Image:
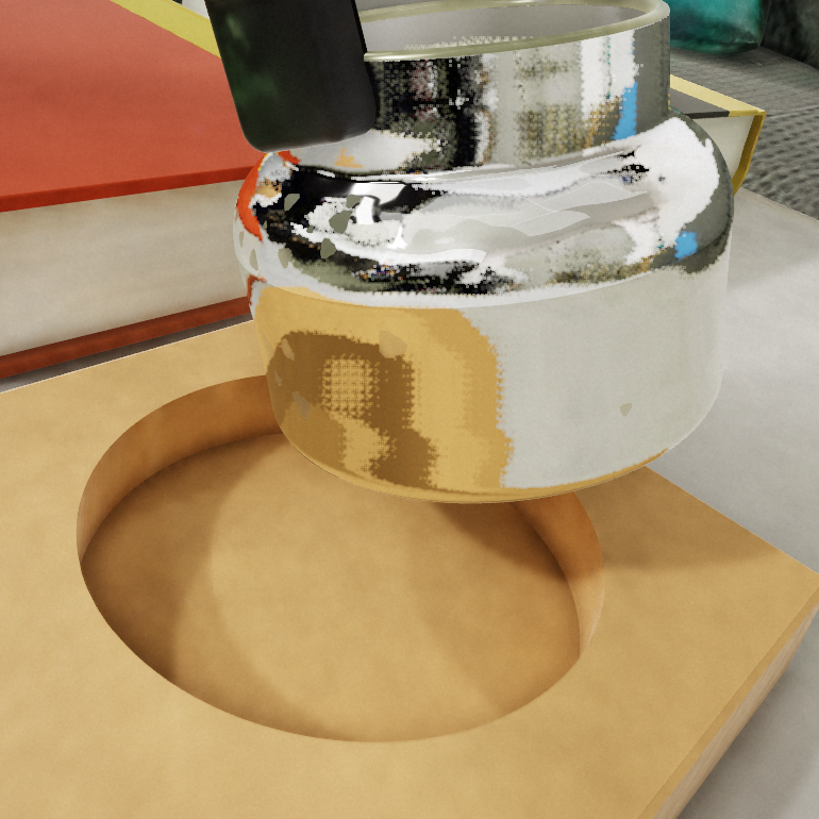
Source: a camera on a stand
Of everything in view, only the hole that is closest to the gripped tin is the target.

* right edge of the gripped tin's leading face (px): x=713, y=374
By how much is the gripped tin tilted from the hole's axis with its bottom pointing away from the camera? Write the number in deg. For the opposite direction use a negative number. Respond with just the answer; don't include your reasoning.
-1
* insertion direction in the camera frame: [-0.21, 0.87, 0.44]
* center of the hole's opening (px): x=354, y=513
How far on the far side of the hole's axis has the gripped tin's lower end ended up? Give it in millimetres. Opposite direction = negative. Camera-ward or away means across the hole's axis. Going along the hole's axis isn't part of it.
+24
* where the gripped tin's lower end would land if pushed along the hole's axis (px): x=474, y=455
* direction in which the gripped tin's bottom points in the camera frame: [0.09, 0.91, 0.40]
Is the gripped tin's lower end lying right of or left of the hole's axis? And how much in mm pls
18 mm right
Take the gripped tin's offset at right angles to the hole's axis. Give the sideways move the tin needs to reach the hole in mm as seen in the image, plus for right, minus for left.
-18 mm
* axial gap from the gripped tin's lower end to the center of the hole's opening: 17 mm
